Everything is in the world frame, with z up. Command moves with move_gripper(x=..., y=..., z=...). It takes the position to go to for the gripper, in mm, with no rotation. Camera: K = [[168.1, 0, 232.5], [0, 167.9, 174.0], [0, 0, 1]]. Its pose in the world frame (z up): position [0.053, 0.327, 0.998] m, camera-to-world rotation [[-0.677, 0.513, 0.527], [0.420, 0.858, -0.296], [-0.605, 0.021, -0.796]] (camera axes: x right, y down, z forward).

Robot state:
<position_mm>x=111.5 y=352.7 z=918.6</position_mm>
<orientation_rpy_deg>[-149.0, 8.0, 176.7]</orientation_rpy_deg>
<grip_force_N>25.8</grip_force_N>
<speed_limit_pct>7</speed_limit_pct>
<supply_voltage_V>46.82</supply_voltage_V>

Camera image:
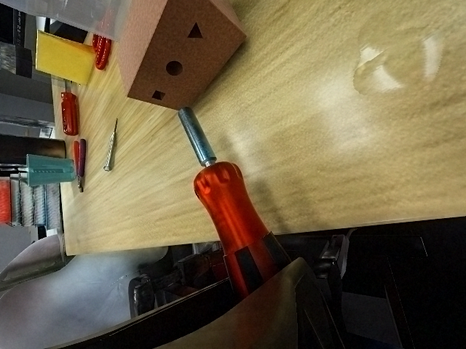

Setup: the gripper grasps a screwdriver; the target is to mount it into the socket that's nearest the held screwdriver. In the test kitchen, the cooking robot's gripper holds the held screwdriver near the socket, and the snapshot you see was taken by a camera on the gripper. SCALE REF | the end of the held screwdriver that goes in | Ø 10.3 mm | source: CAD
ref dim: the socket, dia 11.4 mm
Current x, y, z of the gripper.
x=111.5 y=352.7 z=918.6
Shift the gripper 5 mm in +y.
move_gripper(x=111.5, y=357.7, z=918.6)
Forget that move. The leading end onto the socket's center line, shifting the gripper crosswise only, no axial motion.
move_gripper(x=107.5, y=353.2, z=919.3)
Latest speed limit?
7%
